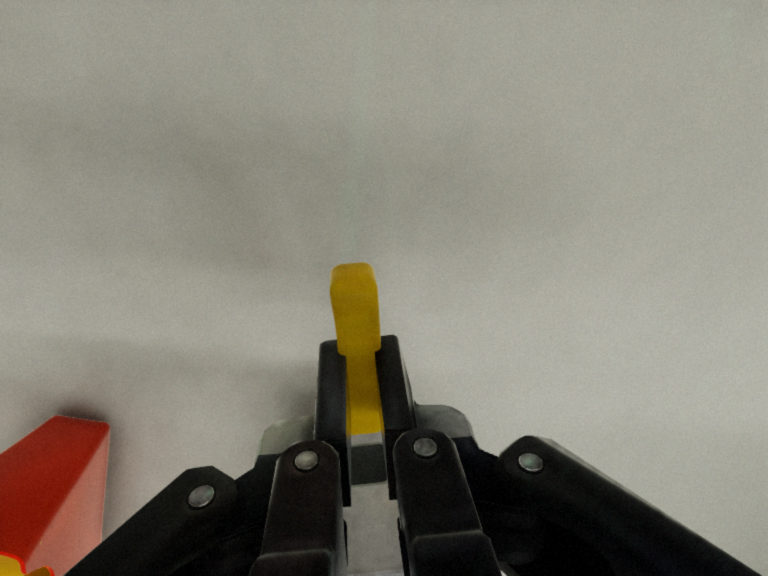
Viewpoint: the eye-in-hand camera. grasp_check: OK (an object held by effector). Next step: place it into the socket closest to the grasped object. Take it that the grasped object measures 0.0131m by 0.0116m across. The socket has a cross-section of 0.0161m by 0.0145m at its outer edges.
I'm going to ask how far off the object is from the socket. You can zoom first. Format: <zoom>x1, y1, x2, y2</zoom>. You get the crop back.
<zoom>210, 260, 500, 550</zoom>
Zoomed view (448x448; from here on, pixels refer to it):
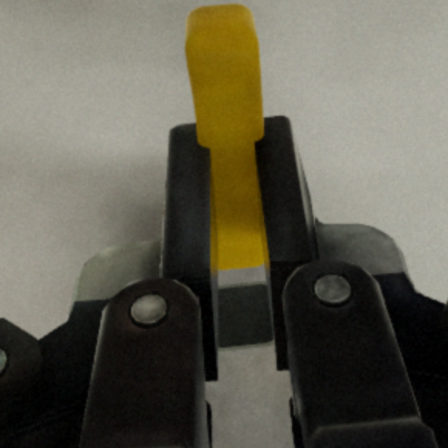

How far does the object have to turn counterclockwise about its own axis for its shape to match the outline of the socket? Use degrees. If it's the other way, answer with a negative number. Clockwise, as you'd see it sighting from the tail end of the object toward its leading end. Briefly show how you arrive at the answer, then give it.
Across its leading end, its midline runs from (213, 252) to (265, 248)
Matched to the socket, that would run from (213, 253) to (265, 248)
So it's rolled about 2° clockwise
=> 2

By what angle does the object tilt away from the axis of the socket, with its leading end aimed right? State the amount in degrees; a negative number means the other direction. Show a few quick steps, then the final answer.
Leading end at (239, 250)
50 mm back along its center line: (219, 29)
If it were straight, that would be at (224, 21)
The difference has a component of 5.9 px left
At about 6.32 px/mm, that's 5.9 / 6.32 = 0.9 mm
Its tail end leans asin(0.9 / 50) = 1° that way, so its leading end points right
=> 1

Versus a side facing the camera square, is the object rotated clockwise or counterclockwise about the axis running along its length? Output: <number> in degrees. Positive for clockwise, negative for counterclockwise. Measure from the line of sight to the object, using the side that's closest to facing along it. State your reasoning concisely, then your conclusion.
Across its leading end, its midline runs from (213, 252) to (265, 248)
Square to the camera, that would run from (213, 253) to (265, 247)
So it's rolled about 2° clockwise
=> 2

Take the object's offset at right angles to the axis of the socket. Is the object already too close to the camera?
Yes

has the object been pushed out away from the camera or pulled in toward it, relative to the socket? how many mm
pulled in toward the camera, 6.2 mm

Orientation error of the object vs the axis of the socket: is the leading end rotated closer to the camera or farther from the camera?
farther

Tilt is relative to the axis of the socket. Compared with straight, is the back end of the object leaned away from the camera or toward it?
Toward the camera

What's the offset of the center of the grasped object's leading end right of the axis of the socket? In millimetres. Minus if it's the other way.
0.2
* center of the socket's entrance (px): (242, 314)
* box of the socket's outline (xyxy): [207, 283, 279, 348]
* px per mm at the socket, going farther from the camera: 3.7
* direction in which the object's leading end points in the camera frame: [0.04, 0.84, 0.54]
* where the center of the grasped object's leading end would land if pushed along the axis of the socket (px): (244, 338)
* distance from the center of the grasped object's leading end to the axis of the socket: 6.2 mm
